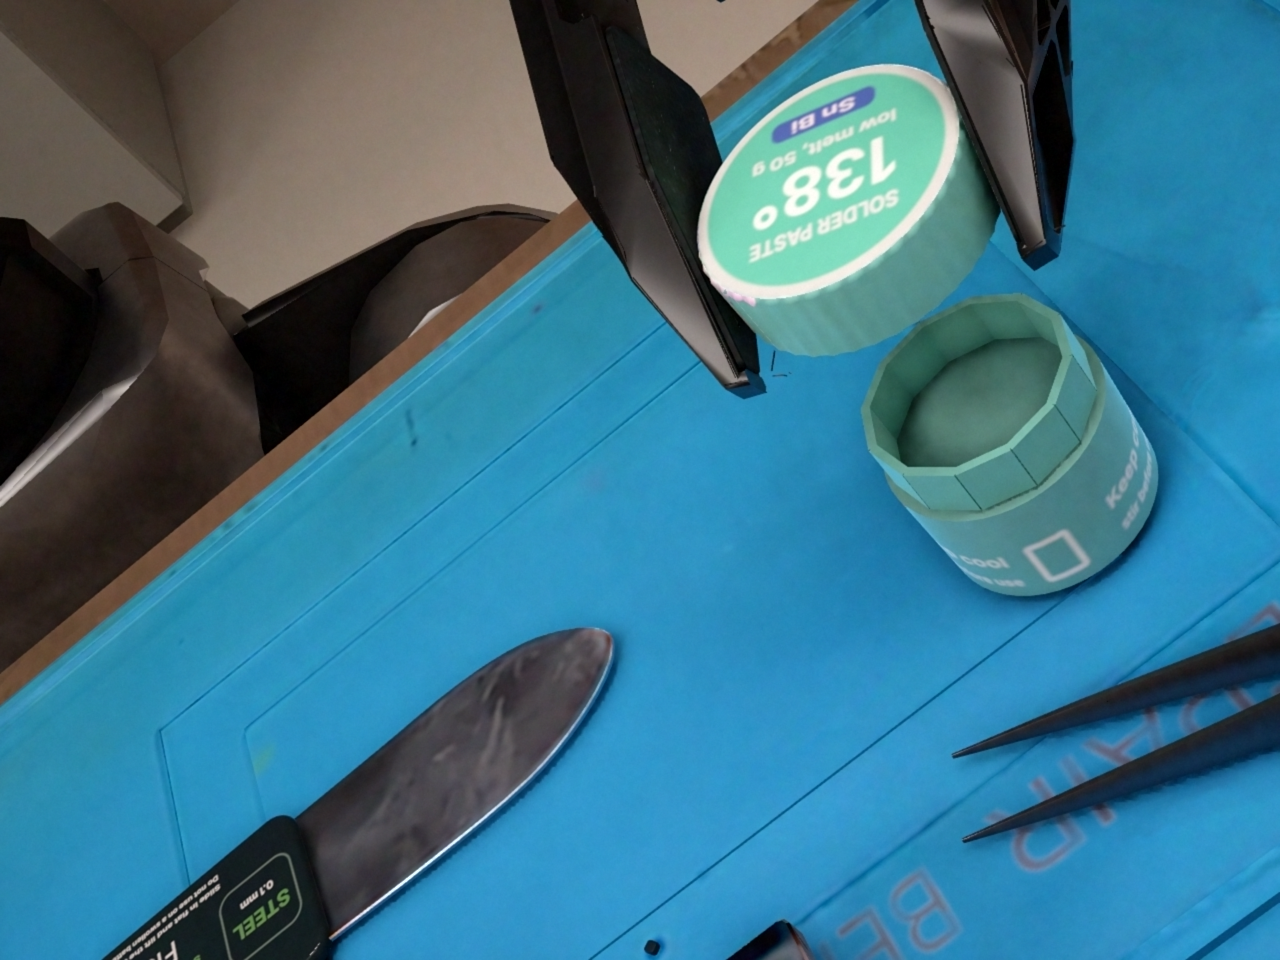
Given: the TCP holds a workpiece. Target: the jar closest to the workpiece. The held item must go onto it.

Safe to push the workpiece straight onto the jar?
No. Shift the workpiece 1.3 mm left and 2.4 mm to the far side. Then push it straight on.
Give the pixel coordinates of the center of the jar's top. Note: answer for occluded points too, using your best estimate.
(963, 383)
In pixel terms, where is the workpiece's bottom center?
(868, 237)
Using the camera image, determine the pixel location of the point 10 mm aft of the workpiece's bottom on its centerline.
(831, 188)
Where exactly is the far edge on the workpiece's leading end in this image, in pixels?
(815, 166)
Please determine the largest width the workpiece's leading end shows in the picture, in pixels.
299 px
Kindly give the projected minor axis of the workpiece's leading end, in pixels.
187 px
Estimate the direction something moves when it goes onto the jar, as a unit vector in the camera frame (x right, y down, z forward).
[0.54, 0.56, 0.62]
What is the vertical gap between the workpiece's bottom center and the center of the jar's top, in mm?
32.5 mm
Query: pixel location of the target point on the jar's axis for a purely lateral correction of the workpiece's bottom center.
(853, 234)
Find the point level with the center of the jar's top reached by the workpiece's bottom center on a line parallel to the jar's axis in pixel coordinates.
(978, 386)
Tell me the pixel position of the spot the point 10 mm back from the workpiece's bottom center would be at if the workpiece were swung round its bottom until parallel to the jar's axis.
(830, 186)
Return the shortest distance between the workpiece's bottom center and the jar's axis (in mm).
2.8 mm
